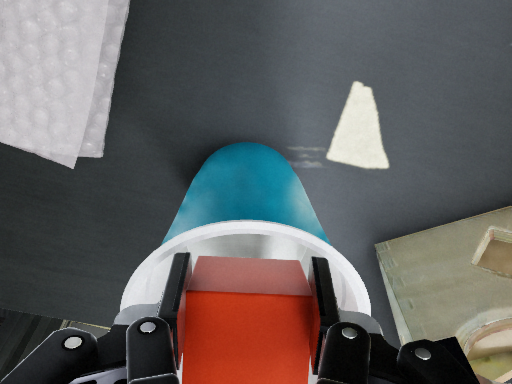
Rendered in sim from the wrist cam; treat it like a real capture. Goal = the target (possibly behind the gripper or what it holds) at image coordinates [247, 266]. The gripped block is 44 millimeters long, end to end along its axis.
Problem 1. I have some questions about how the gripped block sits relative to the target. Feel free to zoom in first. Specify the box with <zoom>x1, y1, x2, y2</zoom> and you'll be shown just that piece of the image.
<zoom>110, 150, 340, 380</zoom>
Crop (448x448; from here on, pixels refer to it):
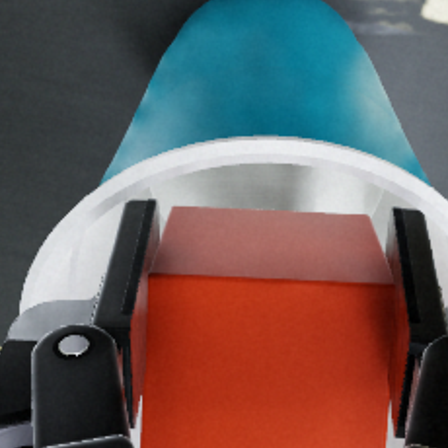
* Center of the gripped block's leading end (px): [266, 304]
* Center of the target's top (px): [266, 226]
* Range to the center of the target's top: 23.0 cm
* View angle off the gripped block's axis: 22°
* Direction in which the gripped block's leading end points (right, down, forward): [-0.02, -0.14, 0.99]
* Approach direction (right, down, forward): [-0.02, -0.48, 0.88]
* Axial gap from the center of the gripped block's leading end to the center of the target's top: 26.2 mm
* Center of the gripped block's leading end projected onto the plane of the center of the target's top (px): [266, 231]
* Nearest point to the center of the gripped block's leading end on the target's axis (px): [266, 298]

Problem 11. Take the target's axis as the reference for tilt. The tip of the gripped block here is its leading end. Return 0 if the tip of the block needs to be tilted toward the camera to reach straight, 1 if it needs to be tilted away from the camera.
0

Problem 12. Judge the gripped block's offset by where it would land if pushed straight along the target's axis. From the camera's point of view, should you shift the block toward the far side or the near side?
The near side

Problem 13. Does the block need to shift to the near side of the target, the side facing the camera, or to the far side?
near
